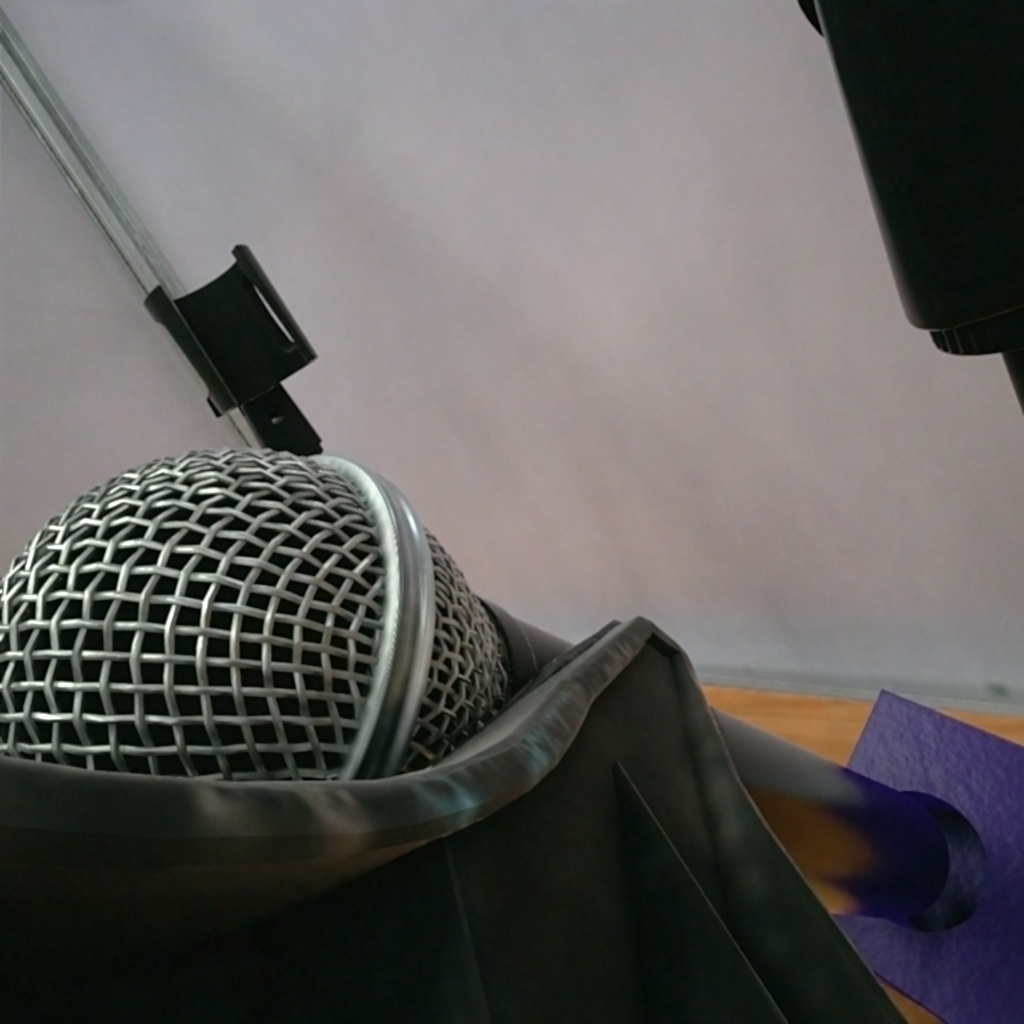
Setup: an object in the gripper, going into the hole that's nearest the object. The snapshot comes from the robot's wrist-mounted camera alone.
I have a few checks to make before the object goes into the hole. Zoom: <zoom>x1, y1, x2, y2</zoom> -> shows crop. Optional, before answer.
<zoom>594, 594, 1024, 1024</zoom>
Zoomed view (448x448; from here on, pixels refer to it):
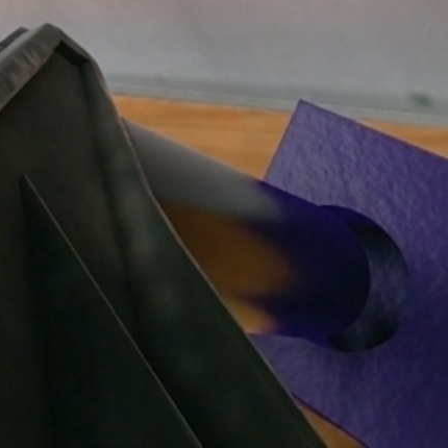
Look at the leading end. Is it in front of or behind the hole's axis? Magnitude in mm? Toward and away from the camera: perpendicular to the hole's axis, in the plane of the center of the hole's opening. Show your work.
Leading end at x=300, y=267, hole at x=333, y=275
Gap along the axis ≈ 16.4 mm
Pushed straight in, it lands at x=320, y=277
Its miss has a component of 11.8 px away from the viewer
Scale that way ≈ 3.94 px/mm
Offset = 11.8 / 3.94 = 3.0 mm
Final answer: 3.0 mm behind
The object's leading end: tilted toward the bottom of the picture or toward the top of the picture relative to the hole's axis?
Up
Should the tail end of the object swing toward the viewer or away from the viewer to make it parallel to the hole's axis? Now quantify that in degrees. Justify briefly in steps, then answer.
If it were straight, the object would be seen about 19° from end-on
It's seen about 18° from end-on
Its tail end leans 19 - 18 = 1° toward the viewer, so its leading end points away from the viewer
Final answer: 1° away
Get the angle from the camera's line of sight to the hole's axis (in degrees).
18
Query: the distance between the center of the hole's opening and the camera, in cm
27.9 cm
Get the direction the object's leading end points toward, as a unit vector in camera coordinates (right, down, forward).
[0.65, 0.38, 0.65]
